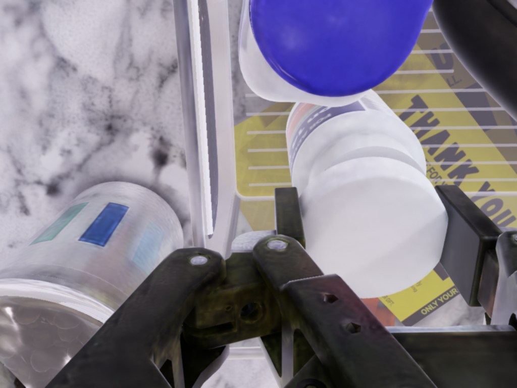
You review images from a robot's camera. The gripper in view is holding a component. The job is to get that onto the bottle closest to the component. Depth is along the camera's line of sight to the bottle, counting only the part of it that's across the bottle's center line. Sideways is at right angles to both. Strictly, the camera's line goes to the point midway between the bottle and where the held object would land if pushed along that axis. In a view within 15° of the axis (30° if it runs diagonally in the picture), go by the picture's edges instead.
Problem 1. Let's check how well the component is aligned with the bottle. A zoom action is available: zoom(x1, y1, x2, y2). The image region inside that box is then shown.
zoom(217, 10, 517, 310)
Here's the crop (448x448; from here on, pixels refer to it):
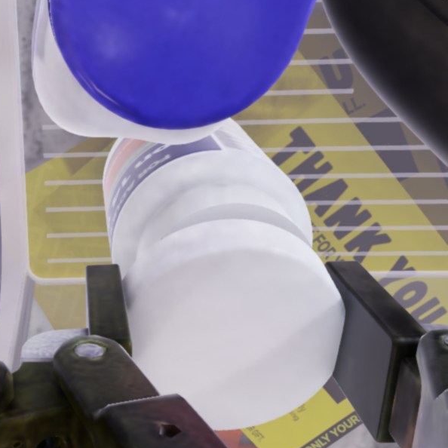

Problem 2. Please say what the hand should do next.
Swing the component's tail end 3 degrees right and 7 degrees to the near side, pivoting on its leading end. Move the component 4 mm right and 3 mm to the far side. Then slide it straight on.
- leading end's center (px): (221, 315)
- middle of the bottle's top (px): (230, 287)
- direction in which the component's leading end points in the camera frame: [0.01, -0.53, 0.85]
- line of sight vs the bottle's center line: 27 degrees
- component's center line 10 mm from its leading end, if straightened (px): (230, 337)
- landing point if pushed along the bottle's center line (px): (209, 284)
